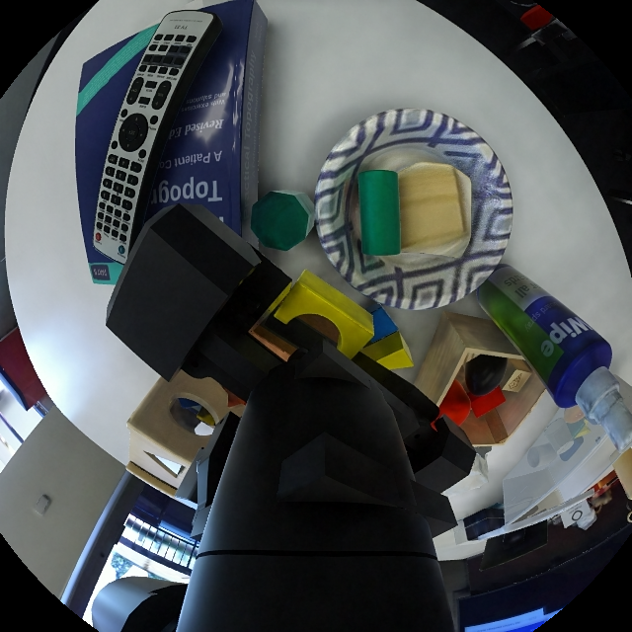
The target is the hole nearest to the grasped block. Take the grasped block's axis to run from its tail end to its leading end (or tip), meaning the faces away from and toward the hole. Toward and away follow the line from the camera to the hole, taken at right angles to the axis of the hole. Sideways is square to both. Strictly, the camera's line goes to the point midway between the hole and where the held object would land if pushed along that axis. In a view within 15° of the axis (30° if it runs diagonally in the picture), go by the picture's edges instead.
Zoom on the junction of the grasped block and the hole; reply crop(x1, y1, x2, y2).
crop(210, 270, 360, 420)
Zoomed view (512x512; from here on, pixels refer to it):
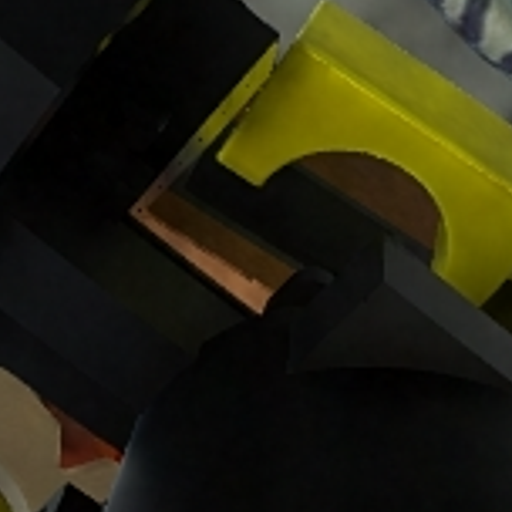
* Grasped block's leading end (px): (354, 208)
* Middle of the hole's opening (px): (323, 229)
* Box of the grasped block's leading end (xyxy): [213, 100, 472, 324]
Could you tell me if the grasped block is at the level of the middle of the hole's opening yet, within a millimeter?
No
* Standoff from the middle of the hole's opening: 10.0 mm
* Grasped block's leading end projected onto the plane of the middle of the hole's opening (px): (328, 239)
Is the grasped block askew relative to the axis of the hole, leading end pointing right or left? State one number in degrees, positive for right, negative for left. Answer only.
1
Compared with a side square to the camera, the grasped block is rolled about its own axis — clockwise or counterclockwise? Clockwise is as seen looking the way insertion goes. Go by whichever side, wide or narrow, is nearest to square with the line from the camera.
Counterclockwise
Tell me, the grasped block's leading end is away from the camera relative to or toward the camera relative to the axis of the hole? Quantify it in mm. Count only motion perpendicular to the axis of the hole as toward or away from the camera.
Toward, 1.8 mm
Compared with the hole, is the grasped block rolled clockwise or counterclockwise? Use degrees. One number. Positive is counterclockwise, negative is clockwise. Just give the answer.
-3
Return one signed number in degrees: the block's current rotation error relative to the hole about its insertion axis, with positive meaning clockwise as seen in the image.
3
